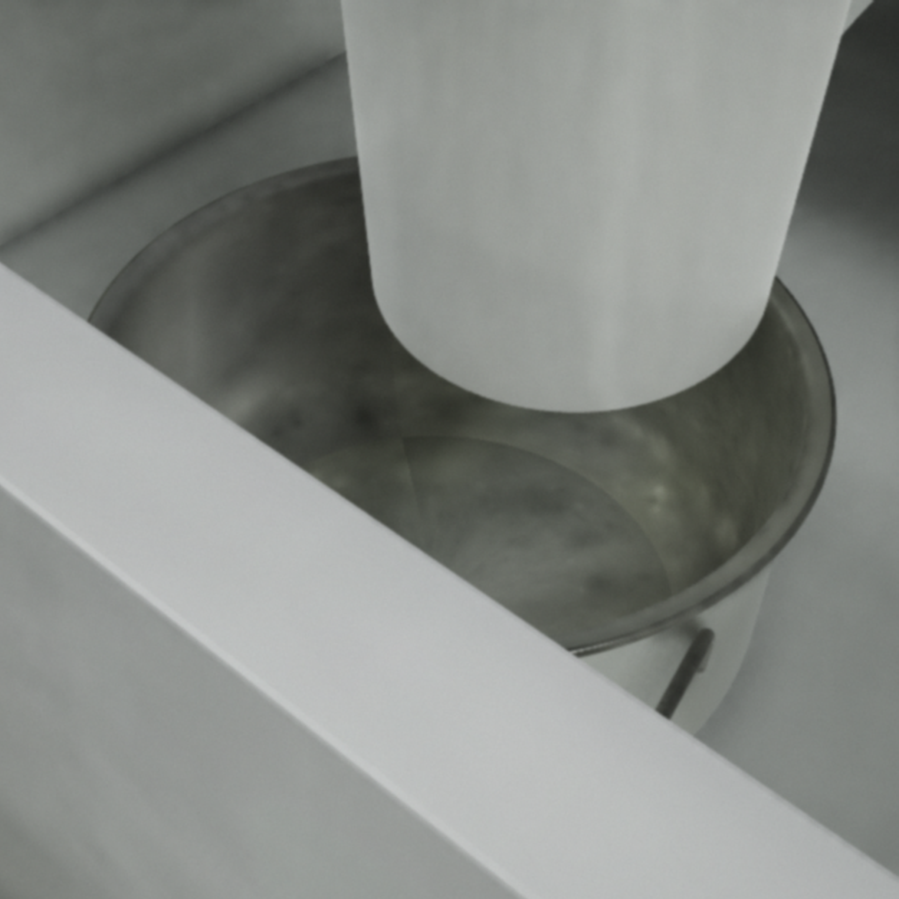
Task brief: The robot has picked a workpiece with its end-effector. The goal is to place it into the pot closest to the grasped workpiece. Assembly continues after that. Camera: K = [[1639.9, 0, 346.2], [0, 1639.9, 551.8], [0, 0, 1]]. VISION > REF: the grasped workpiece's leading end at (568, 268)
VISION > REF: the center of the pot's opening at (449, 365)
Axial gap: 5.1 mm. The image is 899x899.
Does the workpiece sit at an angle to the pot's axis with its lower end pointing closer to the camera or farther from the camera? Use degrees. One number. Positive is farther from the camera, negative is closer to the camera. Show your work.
Lower end at (568, 268)
30 mm back along its center line: (580, 118)
If it were straight, that would be at (586, 108)
The difference has a component of 10.1 px closer to the camera
At about 3.72 px/mm, that's 10.1 / 3.72 = 2.7 mm
Its top leans asin(2.7 / 30) = 5° that way, so its lower end points farther from the camera
Answer: 5

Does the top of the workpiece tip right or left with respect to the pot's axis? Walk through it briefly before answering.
Lower end at (568, 268)
30 mm back along its center line: (580, 118)
If it were straight, that would be at (586, 108)
The difference has a component of 5.6 px left
At about 6.73 px/mm, that's 5.6 / 6.73 = 0.8 mm
Its top leans asin(0.8 / 30) = 2° that way, so its lower end points right
Answer: Left

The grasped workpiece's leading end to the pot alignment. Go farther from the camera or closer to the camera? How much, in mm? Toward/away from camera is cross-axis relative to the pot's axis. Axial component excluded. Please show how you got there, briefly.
Lower end at (568, 268), pot at (449, 365)
Gap along the axis ≈ 5.1 mm
Pushed straight in, it lands at (565, 292)
Its miss has a component of 80.2 px farther from the camera
Scale that way ≈ 3.98 px/mm
Offset = 80.2 / 3.98 = 20.2 mm
Answer: 20.2 mm closer

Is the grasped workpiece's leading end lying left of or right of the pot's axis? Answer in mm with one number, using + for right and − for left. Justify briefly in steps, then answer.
Lower end at (568, 268), pot at (449, 365)
Gap along the axis ≈ 5.1 mm
Pushed straight in, it lands at (565, 292)
Its miss has a component of 110.3 px right
Scale that way ≈ 6.18 px/mm
Offset = 110.3 / 6.18 = 17.8 mm
Answer: 17.8

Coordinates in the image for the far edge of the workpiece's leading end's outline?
(574, 141)

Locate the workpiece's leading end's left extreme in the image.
(372, 259)

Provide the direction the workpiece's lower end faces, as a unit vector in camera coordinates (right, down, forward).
[0.05, 0.61, 0.79]

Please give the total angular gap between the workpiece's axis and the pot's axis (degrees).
5
